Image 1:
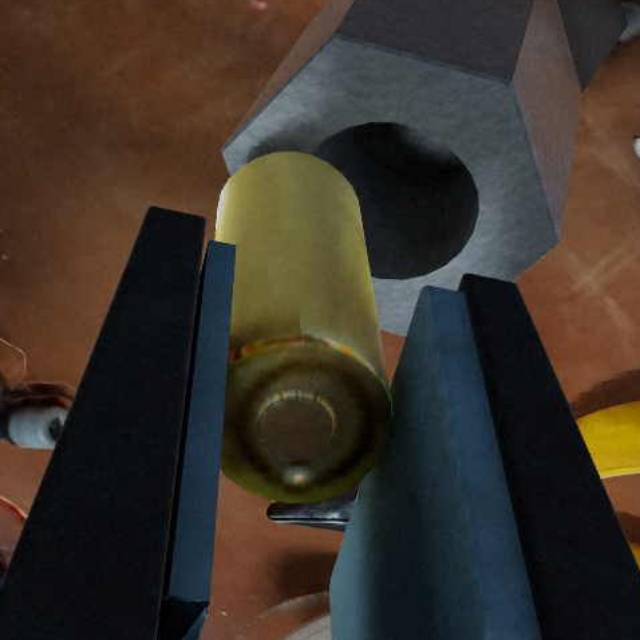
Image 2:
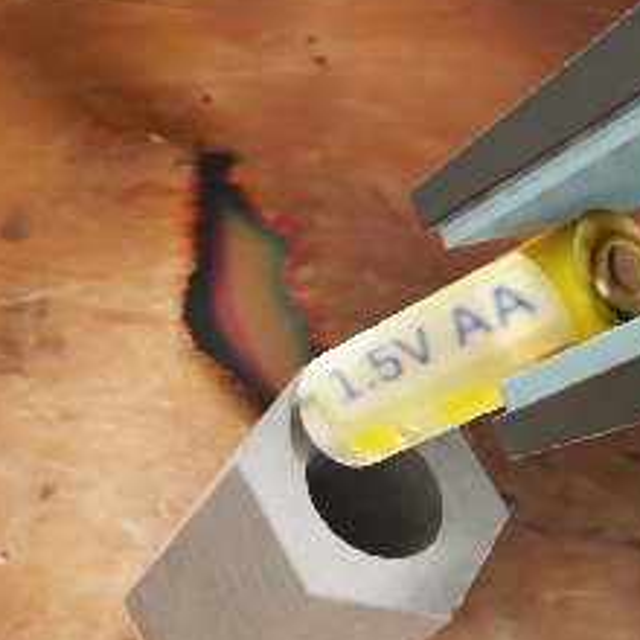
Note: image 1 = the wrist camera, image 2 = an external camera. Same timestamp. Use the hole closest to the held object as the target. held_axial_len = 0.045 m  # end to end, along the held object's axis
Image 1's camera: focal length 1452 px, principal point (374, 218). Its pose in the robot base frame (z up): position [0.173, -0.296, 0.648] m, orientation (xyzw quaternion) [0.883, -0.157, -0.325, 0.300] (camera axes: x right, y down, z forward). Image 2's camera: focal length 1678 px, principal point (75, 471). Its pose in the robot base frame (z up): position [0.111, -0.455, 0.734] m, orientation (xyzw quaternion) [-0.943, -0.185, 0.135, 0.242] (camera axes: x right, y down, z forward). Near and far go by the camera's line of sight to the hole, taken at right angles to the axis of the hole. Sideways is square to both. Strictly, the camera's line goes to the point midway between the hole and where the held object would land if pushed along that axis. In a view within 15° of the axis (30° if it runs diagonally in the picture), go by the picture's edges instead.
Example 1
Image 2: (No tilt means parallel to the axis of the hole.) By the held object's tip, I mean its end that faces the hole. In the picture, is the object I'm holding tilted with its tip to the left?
Yes

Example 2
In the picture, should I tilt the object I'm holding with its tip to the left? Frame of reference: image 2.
No

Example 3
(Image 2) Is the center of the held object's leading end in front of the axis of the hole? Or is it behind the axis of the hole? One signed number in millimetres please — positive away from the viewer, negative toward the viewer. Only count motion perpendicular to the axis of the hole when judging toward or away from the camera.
2

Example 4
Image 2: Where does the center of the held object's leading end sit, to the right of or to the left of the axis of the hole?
left

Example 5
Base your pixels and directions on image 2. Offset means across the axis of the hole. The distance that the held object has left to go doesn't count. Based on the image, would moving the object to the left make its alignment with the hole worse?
Yes
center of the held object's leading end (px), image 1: (288, 209)
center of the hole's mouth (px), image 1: (387, 198)
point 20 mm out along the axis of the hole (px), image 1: (349, 291)
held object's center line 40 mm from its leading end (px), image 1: (294, 392)
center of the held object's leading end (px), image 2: (343, 411)
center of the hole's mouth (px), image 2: (377, 487)
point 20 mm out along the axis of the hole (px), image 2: (456, 409)
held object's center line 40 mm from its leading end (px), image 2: (592, 287)
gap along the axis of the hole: 4 mm
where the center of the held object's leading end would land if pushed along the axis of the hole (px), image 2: (328, 428)
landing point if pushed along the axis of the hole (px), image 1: (298, 191)
